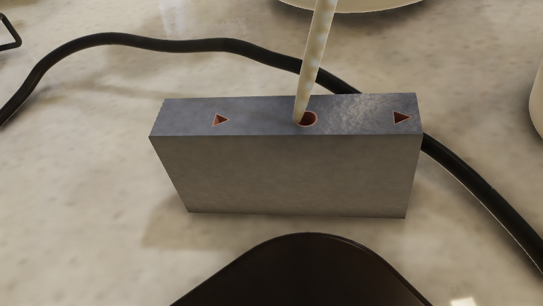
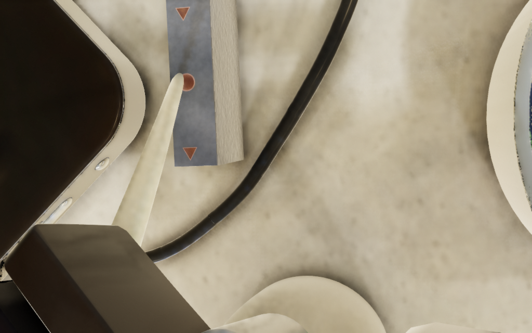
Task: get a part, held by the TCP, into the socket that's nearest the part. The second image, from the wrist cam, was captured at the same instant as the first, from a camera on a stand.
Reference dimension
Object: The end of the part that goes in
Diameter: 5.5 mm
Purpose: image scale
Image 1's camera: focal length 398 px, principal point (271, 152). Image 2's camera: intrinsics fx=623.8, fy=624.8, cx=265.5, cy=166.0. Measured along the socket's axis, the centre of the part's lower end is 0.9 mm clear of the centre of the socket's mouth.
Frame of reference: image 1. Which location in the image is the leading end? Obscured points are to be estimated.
(296, 122)
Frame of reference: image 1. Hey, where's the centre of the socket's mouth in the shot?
(305, 118)
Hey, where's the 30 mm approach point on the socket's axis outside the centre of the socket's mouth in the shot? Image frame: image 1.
(298, 41)
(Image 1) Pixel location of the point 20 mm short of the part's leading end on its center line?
(310, 66)
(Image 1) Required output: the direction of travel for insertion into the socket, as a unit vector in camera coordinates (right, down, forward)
[0.13, 0.65, 0.75]
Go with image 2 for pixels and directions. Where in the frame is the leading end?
(179, 75)
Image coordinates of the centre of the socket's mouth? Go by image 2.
(186, 82)
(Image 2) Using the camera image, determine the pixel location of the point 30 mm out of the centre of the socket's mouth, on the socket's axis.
(161, 76)
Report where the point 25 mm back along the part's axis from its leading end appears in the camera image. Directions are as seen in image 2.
(175, 87)
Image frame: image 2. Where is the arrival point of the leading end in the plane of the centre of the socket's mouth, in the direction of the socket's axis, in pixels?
(180, 75)
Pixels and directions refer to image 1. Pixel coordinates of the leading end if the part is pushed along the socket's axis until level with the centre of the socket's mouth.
(296, 124)
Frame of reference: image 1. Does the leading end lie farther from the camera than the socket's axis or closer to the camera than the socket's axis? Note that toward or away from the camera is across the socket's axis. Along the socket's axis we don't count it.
closer
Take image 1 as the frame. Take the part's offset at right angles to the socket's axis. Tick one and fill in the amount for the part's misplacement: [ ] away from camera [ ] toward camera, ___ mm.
Toward camera, 2.1 mm
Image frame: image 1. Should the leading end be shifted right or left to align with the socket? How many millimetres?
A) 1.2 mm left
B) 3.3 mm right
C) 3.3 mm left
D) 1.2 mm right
B
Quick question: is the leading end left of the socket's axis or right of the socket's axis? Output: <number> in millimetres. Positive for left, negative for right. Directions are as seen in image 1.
3.3
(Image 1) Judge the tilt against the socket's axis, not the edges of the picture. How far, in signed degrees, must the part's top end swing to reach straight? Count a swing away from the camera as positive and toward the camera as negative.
-12°
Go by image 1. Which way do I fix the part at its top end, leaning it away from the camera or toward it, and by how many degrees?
Toward the camera, 12°
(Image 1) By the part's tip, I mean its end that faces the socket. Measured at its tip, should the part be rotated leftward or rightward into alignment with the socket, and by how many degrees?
Rightward, 18°
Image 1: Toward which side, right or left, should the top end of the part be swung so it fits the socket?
left
